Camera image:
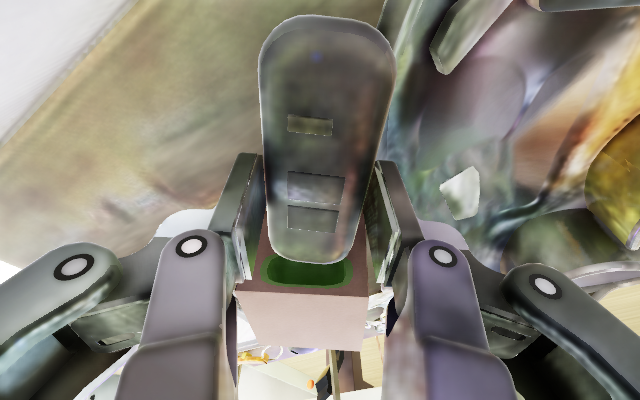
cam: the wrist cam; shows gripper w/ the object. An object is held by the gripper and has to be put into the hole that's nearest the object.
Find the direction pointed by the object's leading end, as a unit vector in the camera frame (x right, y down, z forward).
[-0.08, 0.72, 0.69]

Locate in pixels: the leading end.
(309, 255)

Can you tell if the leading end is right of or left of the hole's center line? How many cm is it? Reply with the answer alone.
0.22 cm right

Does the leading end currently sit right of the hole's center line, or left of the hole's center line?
right

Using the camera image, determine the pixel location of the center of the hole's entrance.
(306, 270)

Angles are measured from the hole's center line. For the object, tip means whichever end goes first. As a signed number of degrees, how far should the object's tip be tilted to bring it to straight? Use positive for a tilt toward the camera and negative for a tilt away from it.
+2°

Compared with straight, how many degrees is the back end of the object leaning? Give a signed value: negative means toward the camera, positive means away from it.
-2°

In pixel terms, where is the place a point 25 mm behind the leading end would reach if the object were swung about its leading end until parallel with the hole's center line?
(305, 217)

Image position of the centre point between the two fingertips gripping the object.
(316, 176)

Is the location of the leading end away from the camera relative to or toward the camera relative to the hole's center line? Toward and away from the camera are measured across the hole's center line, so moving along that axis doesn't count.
away

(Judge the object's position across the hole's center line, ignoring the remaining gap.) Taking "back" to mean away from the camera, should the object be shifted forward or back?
forward

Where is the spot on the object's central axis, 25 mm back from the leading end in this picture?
(312, 218)

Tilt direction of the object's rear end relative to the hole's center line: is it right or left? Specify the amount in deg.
7° right

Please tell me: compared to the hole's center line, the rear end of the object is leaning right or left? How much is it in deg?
7° right

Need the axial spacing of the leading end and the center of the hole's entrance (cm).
0.86

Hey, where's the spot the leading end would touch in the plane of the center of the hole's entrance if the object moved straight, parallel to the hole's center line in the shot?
(310, 266)
